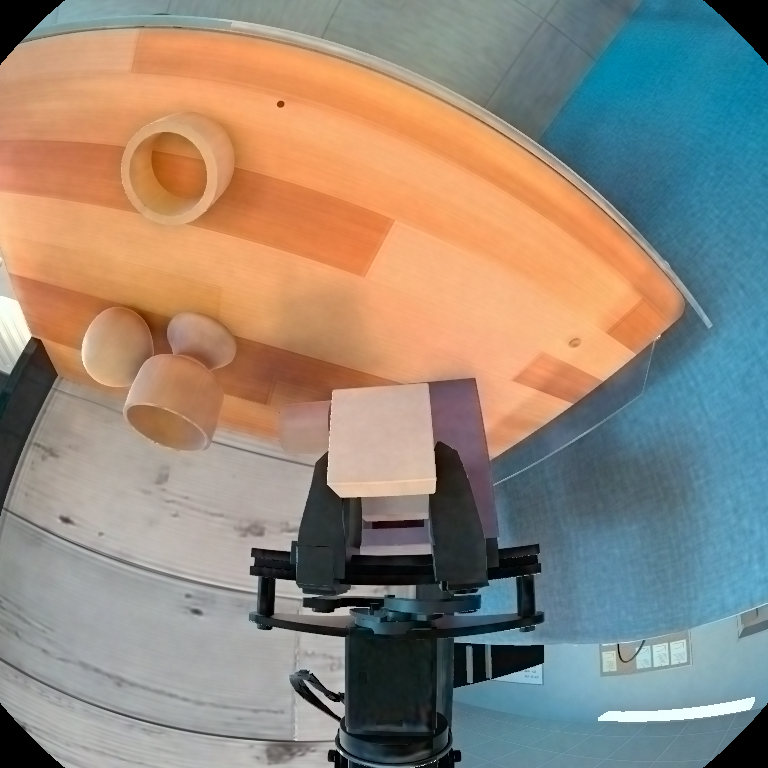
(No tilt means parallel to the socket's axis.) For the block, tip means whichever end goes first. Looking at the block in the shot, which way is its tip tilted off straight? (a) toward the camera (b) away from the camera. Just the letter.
b
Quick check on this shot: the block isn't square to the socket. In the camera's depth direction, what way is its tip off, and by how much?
Away from the camera, 6°
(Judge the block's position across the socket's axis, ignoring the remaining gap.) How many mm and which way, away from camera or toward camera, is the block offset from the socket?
2.9 mm toward the camera.
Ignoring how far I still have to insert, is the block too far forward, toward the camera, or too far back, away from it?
It's too far forward.
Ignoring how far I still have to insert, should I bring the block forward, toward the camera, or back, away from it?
I should bring it back.
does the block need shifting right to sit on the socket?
no
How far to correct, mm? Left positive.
4.1 mm
